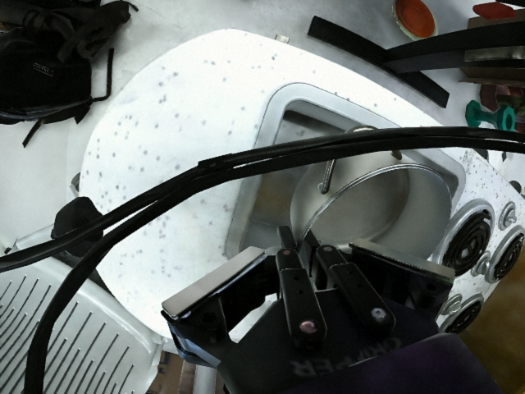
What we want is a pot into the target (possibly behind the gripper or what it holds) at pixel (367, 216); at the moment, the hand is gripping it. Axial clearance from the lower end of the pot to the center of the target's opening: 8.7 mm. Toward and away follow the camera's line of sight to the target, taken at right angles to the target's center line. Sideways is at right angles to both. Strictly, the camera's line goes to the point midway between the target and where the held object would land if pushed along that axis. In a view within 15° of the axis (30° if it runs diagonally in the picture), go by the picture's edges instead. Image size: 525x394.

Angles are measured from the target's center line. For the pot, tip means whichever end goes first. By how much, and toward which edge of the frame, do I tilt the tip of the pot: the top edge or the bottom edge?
6.9° toward the bottom edge
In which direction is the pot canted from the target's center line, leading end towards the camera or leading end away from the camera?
Towards
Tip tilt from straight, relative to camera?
7.6° toward the camera.
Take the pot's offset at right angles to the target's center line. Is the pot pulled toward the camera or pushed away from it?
pulled
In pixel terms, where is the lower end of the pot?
[352, 200]
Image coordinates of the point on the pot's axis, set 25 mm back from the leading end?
[363, 216]
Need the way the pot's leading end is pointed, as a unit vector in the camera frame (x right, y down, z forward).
[-0.07, -0.54, 0.84]
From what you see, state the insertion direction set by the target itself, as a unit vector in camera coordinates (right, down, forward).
[-0.05, -0.38, 0.92]
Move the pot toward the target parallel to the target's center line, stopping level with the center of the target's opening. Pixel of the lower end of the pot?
[348, 196]
